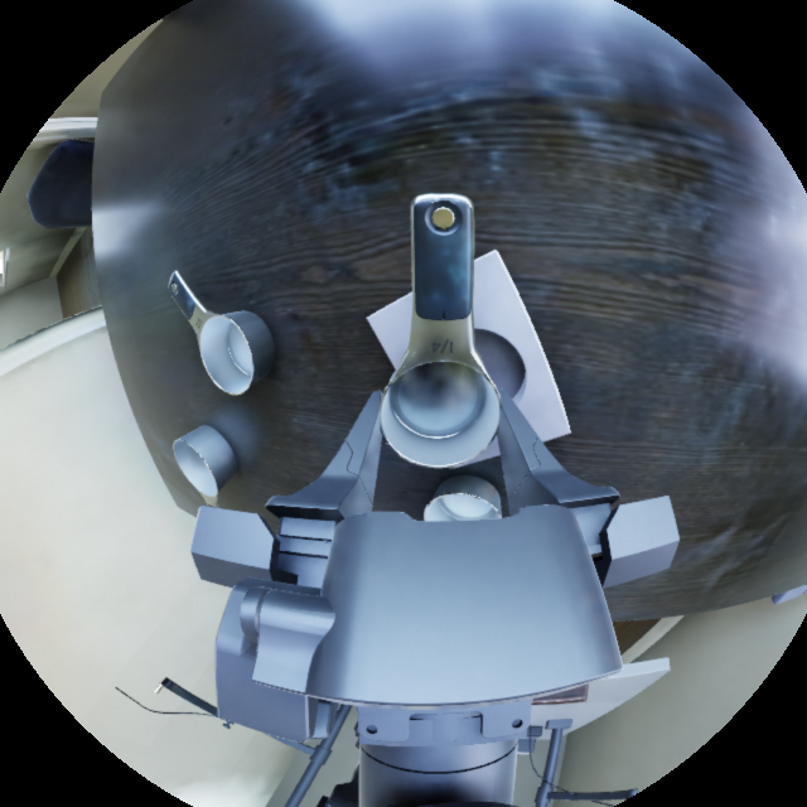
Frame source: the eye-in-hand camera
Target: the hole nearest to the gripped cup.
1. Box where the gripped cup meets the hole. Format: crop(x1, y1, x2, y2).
crop(310, 250, 590, 530)
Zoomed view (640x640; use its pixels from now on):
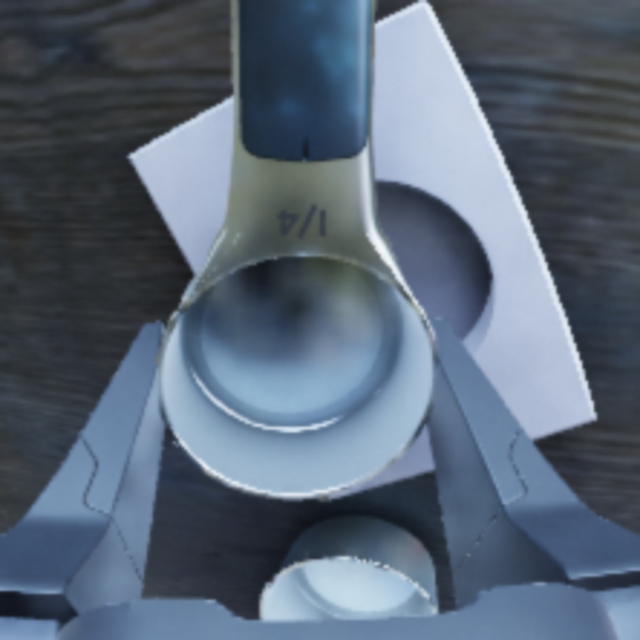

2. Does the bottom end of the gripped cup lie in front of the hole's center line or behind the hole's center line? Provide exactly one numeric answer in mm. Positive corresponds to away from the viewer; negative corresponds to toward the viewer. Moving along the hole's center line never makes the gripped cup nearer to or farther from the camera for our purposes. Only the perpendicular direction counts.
12.3

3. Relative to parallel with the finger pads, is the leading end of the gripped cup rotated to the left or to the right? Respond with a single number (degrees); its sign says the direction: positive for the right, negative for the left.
0

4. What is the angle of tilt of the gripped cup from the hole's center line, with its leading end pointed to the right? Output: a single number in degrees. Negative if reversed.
-16

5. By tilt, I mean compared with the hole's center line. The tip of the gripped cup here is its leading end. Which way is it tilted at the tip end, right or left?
left
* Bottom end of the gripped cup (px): x=291, y=333
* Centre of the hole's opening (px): x=378, y=294
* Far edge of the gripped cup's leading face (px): x=256, y=424
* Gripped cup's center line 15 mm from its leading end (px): x=295, y=362
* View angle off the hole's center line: 22°
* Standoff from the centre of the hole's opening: 13.9 mm
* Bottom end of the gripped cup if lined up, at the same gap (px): x=371, y=316
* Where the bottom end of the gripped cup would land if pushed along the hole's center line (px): x=303, y=311
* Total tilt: 16°
